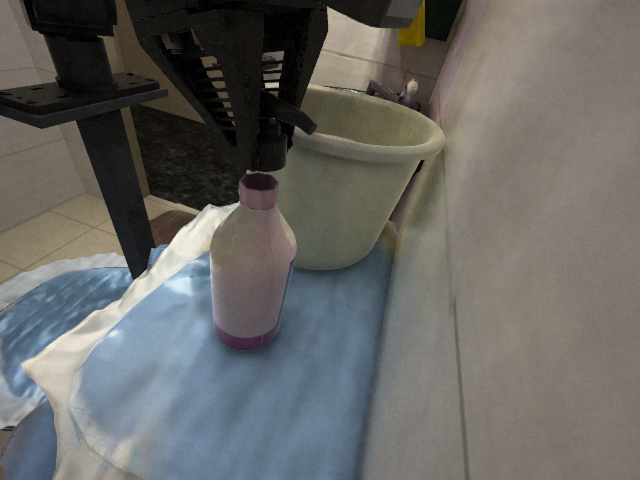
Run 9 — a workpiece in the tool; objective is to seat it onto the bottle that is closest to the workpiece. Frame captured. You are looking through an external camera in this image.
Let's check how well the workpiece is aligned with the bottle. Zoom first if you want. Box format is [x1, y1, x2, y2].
[190, 50, 350, 210]
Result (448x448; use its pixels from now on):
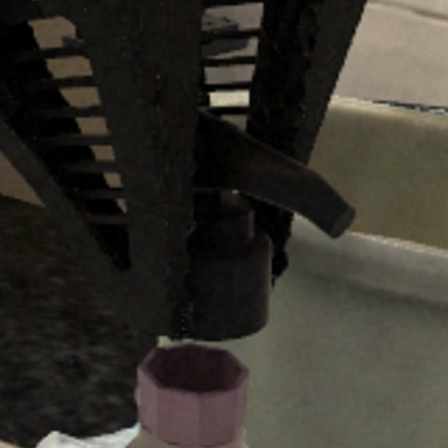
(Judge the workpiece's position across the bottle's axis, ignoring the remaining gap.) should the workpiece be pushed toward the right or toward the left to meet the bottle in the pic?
toward the left
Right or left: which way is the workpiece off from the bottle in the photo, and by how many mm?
Right, 1 mm
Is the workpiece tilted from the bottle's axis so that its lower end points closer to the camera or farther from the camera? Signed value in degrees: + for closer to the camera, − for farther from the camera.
-1
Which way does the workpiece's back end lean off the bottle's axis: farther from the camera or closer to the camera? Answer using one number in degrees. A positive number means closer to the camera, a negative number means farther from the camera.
1
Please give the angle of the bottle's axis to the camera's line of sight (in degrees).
61 degrees
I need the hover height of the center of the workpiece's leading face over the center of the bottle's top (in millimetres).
11 mm
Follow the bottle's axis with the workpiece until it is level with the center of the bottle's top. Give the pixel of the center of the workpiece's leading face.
[200, 354]
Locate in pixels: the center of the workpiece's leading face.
[202, 310]
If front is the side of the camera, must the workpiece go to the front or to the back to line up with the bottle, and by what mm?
To the front, 7 mm.
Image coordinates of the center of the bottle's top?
[195, 368]
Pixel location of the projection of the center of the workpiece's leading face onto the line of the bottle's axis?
[196, 324]
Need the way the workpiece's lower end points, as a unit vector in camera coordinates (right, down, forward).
[-0.13, 0.75, 0.65]
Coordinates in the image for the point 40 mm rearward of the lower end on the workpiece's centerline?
[203, 124]
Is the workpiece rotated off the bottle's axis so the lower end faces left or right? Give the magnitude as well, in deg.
right, 2 degrees
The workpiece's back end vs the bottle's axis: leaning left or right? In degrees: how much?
left, 2 degrees
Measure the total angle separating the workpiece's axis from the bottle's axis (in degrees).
2 degrees
